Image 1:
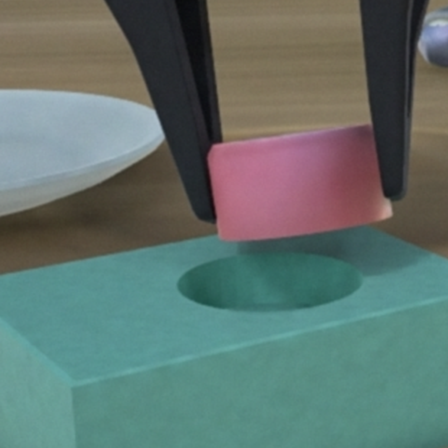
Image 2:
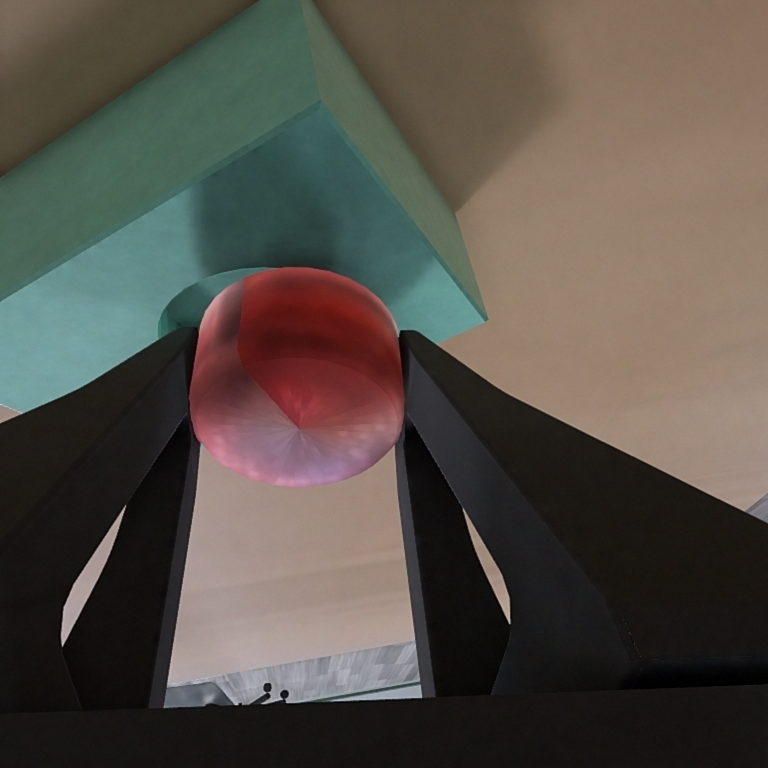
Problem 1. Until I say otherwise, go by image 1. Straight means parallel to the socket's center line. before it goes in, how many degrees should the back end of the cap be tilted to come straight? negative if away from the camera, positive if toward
+11°

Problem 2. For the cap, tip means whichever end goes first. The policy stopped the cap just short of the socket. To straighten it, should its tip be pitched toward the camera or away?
Its tip should be pitched away from the camera.

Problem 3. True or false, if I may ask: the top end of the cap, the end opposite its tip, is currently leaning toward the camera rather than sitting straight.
False

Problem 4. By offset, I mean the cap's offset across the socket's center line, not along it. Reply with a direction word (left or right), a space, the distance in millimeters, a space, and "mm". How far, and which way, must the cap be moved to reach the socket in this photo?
left 7 mm

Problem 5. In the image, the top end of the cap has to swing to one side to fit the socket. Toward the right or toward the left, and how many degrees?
Toward the right, 6°

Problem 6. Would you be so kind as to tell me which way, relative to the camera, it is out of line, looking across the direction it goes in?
Away from the camera

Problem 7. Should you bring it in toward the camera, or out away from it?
In toward the camera
